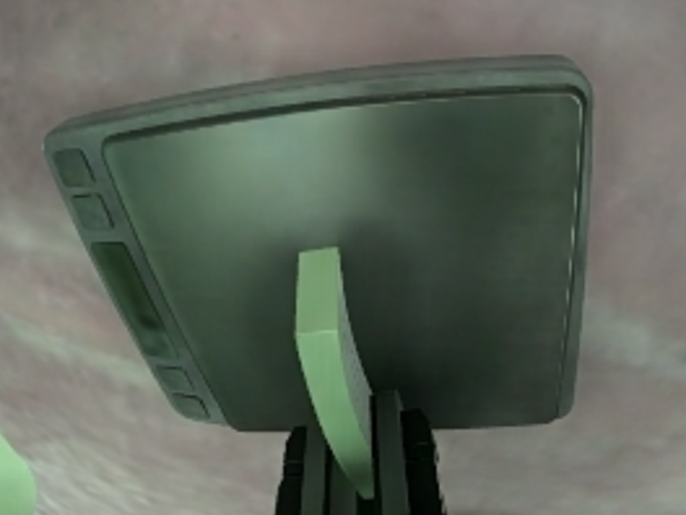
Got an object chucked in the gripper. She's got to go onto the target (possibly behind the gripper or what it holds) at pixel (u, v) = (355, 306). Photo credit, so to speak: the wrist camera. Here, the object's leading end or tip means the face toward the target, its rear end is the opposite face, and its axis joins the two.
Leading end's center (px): (347, 364)
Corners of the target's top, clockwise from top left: (93, 139), (589, 86), (560, 427), (226, 433)
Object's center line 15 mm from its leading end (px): (350, 422)
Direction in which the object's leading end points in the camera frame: [-0.11, -0.75, 0.66]
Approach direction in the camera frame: [0.04, -0.62, 0.78]
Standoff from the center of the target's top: 10.1 mm
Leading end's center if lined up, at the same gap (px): (349, 336)
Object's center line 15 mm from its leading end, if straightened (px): (338, 415)

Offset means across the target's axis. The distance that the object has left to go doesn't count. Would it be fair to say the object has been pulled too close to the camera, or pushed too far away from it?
pushed

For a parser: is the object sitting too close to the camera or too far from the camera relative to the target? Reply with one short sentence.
It is too far from the camera.

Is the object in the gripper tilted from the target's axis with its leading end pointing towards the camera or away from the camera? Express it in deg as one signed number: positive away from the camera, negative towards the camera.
-8

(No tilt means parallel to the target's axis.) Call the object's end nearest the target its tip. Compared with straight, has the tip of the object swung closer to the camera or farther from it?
closer

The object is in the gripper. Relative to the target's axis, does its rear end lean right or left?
Right

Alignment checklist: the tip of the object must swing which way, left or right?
right
